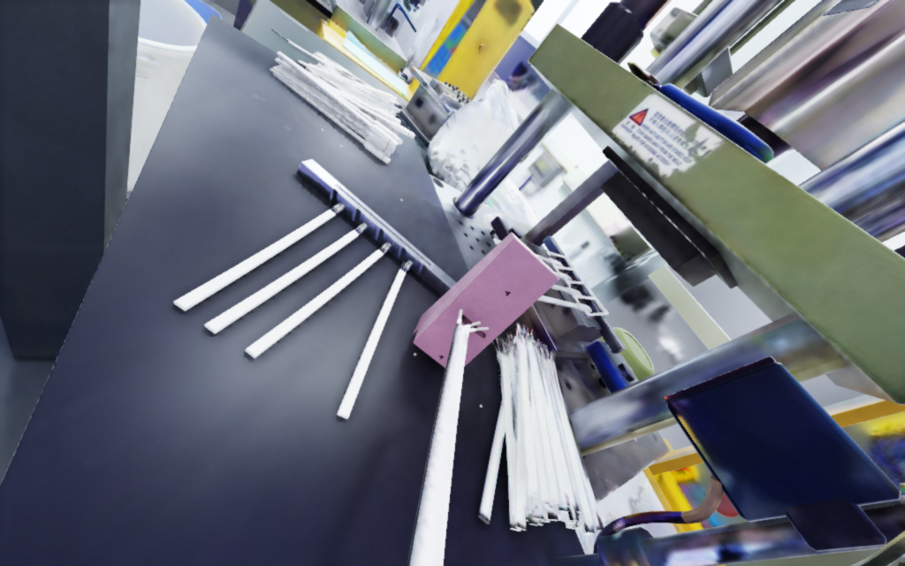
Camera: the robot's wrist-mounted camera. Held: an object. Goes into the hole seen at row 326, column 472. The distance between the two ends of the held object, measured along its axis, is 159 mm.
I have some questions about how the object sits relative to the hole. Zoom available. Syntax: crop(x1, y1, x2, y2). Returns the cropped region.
crop(350, 200, 550, 400)
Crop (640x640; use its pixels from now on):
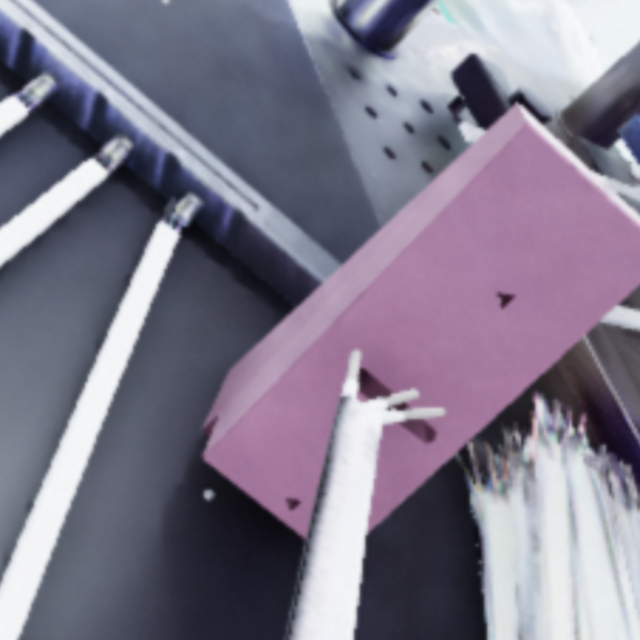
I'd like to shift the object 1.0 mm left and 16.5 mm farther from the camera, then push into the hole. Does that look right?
Yes. It's already straight, so go ahead.
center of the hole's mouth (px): (393, 406)
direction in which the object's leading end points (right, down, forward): [0.10, -0.36, 0.93]
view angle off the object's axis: 28 degrees
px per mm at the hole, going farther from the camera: 3.9
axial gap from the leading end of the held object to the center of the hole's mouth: 21.3 mm
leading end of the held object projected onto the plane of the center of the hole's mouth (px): (400, 340)
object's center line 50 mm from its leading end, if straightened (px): (394, 530)
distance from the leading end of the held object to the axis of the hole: 16.5 mm
